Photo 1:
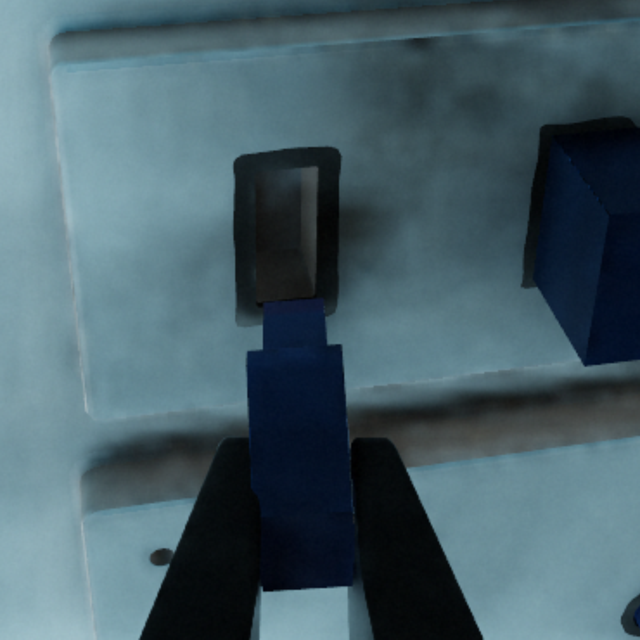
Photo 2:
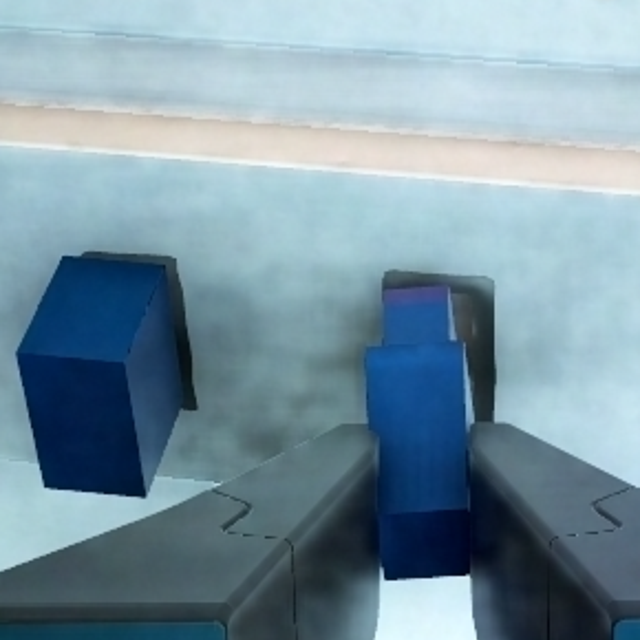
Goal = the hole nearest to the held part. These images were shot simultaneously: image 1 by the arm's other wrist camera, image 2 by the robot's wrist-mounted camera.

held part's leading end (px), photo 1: (300, 366)
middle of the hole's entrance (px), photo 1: (287, 239)
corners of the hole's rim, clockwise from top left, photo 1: (254, 171), (319, 165), (317, 301), (256, 308)
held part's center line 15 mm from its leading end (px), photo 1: (303, 465)
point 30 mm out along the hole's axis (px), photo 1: (342, 429)
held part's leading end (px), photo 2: (426, 351)
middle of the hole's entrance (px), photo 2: (440, 357)
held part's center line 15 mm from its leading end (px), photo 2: (426, 458)
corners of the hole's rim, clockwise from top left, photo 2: (405, 288), (472, 294), (474, 422), (411, 416)
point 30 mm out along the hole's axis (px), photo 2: (394, 559)
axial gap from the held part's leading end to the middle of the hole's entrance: 10.2 mm
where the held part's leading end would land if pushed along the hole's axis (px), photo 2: (441, 288)
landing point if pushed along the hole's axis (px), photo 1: (284, 307)

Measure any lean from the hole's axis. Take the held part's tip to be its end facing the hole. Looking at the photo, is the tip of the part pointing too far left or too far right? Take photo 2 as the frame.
It's pointing too far left.

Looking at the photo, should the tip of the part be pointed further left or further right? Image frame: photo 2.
It should be pointed further right.

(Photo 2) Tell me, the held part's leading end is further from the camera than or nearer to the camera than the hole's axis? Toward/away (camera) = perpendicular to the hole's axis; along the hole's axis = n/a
nearer

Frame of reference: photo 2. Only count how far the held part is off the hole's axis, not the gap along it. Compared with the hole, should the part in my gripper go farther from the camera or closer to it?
It should go farther from the camera.

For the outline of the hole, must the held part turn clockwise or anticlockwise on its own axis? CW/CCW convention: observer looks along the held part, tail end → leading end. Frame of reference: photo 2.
clockwise

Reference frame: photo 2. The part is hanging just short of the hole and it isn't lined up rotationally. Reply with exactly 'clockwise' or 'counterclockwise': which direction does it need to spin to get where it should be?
clockwise

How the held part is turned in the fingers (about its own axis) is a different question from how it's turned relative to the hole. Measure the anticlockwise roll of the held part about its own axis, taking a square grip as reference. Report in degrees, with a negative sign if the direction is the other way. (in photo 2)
6

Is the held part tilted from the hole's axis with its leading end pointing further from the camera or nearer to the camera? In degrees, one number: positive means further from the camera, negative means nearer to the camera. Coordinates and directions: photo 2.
0

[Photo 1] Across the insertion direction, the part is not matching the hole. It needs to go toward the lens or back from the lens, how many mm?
Toward the lens, 9.9 mm.

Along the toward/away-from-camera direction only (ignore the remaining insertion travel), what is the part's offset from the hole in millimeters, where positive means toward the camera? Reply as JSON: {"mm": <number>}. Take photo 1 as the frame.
{"mm": -9.9}
